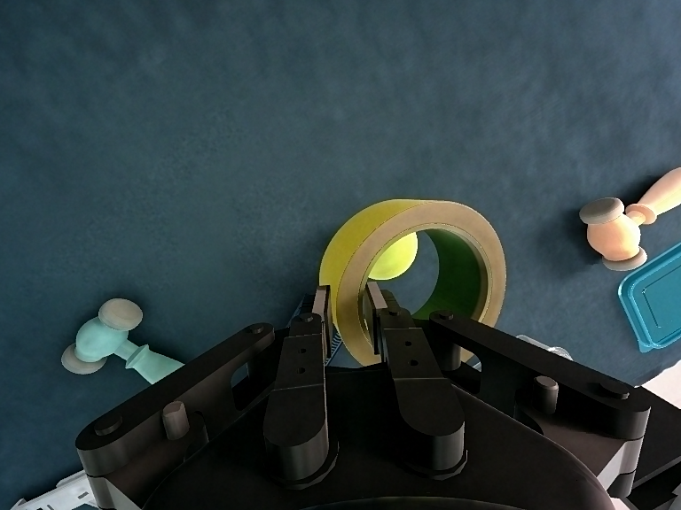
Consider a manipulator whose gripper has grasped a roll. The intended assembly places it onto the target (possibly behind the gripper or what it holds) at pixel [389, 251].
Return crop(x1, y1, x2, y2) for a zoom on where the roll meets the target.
crop(270, 130, 520, 380)
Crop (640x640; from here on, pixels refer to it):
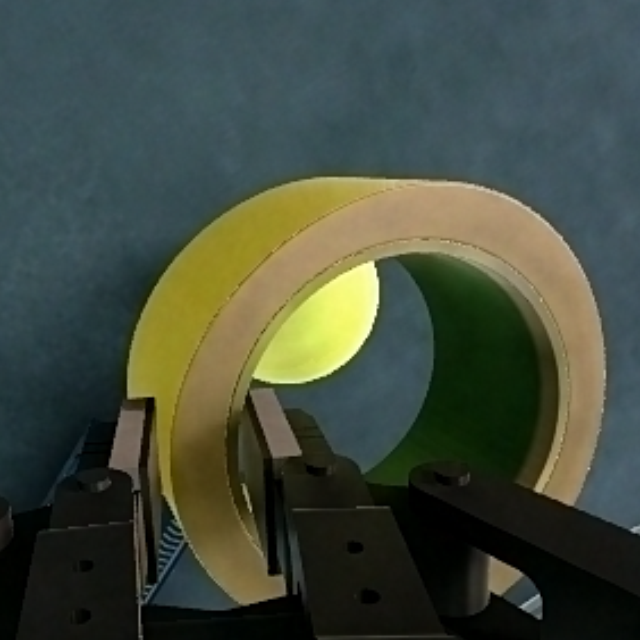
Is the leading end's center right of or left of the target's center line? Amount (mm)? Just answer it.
5.8 mm left
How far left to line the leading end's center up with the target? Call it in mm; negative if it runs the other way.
-5.8
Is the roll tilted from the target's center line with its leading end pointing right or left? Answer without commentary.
Left
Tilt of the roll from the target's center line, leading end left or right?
Left
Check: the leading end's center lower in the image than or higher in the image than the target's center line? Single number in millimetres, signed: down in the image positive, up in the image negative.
+8.9
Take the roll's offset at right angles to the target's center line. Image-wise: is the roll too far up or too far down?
Too far down
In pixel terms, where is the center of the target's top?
(306,311)
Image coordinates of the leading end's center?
(312,366)
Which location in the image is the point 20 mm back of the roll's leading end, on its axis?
(345,387)
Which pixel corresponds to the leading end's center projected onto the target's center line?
(334,334)
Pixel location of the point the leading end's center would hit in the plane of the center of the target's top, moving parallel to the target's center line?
(287,339)
